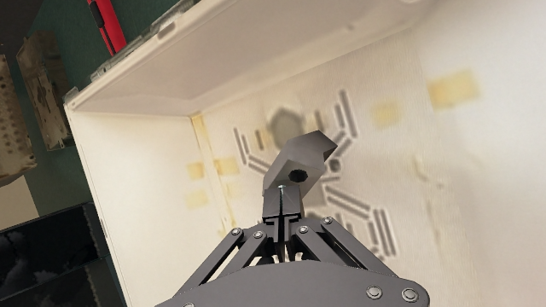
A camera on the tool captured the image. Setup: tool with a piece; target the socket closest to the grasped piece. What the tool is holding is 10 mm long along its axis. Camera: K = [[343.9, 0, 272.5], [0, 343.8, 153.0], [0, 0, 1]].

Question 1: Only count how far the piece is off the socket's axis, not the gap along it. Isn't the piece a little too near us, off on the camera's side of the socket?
No
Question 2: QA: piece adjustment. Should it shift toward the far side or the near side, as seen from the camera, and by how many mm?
Near side, 6 mm
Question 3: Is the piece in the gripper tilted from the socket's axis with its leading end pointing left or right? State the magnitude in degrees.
Unclear from this view: probably between 17° left and 14° right. A closer look or another angle would help.
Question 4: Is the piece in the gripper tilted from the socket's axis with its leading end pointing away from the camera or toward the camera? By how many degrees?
Unclear from this view: probably between 12° toward and 23° away. I'd look again from closer, or from another side.
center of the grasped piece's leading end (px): (281, 187)
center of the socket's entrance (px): (298, 176)
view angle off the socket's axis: 47°
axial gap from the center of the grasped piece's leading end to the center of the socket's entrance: 2 mm
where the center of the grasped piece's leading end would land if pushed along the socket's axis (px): (281, 184)
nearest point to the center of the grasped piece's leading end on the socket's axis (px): (298, 179)
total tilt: 9°
